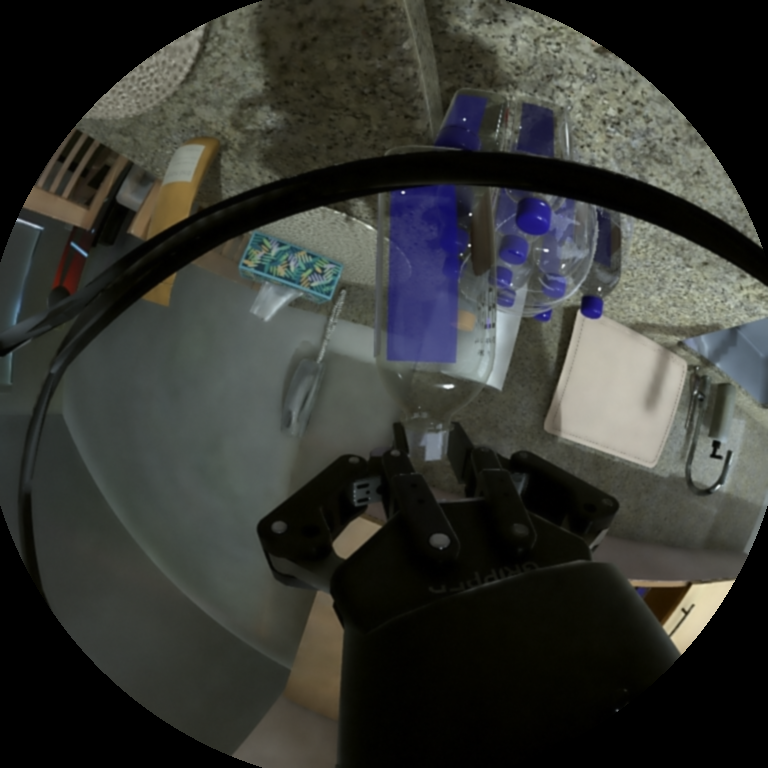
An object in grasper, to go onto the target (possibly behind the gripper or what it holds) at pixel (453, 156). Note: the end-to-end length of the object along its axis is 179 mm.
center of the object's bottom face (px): (431, 169)
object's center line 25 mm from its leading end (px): (432, 201)
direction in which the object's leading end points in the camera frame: [0.03, -0.99, -0.15]
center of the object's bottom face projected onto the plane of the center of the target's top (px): (438, 151)
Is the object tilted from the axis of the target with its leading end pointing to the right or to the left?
left
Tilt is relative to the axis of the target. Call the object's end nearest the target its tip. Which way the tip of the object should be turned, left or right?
It should be turned to the right.
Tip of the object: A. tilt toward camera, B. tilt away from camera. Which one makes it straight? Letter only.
B
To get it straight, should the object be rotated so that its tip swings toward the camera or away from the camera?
Away from the camera
